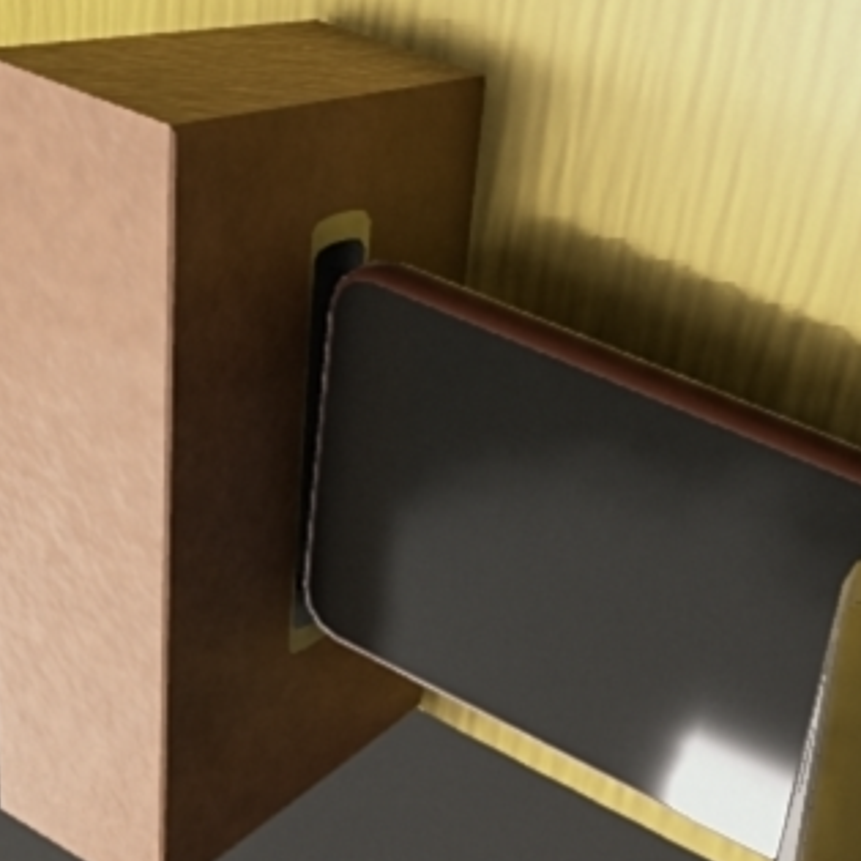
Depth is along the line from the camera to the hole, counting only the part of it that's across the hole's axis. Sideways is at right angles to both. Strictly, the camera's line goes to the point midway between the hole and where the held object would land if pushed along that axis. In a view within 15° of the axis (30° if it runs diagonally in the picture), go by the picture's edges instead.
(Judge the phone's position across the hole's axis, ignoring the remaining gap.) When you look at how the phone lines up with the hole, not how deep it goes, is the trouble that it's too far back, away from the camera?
No
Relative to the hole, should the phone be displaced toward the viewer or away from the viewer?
Away from the viewer
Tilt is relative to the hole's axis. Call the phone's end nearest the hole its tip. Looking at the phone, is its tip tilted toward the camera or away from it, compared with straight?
toward
